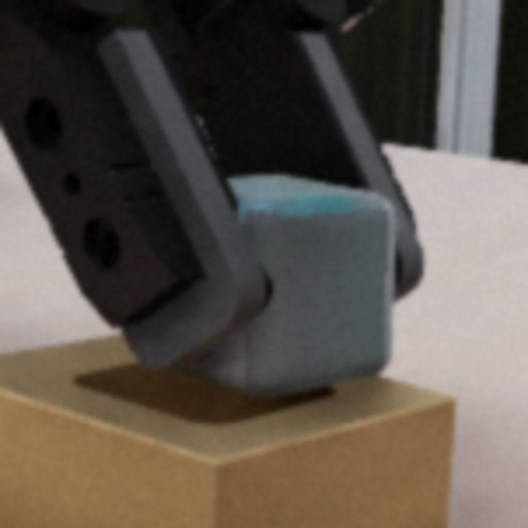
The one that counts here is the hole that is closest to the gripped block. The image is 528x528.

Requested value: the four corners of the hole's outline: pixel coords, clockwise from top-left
(50, 377), (200, 348), (354, 393), (211, 428)
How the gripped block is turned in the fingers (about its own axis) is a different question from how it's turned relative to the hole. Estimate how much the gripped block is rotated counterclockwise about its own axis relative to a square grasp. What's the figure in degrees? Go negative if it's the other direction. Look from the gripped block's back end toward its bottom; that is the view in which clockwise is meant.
-9
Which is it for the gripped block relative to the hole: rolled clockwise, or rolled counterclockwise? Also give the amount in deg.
clockwise, 9°
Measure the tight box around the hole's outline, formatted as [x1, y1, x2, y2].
[50, 348, 354, 428]
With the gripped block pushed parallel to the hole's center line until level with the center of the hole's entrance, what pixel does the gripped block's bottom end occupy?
(271, 393)
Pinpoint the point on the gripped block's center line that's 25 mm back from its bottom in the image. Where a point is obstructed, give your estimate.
(270, 189)
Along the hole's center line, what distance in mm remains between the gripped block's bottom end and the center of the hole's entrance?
3 mm
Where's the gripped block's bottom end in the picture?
(272, 373)
